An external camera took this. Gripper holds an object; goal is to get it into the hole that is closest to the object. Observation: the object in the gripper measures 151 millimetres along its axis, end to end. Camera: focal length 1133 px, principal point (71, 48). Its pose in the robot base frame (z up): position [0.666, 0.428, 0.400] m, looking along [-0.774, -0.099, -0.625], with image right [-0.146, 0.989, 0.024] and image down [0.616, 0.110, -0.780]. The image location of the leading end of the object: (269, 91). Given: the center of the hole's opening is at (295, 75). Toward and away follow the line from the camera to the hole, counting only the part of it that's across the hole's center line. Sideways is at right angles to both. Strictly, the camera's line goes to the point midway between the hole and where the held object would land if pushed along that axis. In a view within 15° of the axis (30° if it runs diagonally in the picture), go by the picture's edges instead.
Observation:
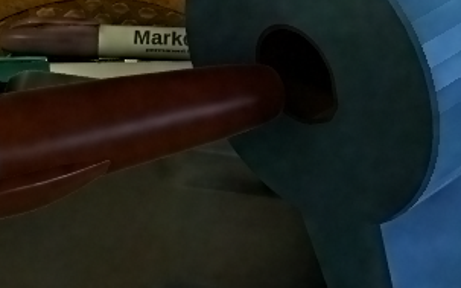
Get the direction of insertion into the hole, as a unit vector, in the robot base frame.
[-0.72, 0.69, 0.00]
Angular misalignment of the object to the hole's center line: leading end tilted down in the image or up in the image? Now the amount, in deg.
14° down
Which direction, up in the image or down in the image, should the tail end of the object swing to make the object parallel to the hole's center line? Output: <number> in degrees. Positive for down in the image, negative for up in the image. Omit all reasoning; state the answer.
14
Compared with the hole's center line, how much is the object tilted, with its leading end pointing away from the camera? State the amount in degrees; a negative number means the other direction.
-1
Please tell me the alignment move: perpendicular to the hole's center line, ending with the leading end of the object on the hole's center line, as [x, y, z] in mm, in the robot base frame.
[0.7, 0.7, 1.4]
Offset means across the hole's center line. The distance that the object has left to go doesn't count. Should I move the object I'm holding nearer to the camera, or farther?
I should move it nearer.
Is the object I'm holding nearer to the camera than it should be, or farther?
It's farther than it should be.
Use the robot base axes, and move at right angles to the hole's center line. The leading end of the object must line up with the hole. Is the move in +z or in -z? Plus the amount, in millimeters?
1.4 mm +z
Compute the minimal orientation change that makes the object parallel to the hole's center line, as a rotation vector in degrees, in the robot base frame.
[5, 6, 11]
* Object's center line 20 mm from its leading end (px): (119, 122)
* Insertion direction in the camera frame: [0.79, -0.37, 0.49]
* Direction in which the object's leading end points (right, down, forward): [0.89, -0.15, 0.44]
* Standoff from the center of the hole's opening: 3.1 mm
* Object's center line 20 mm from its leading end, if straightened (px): (137, 163)
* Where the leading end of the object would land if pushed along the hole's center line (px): (288, 81)
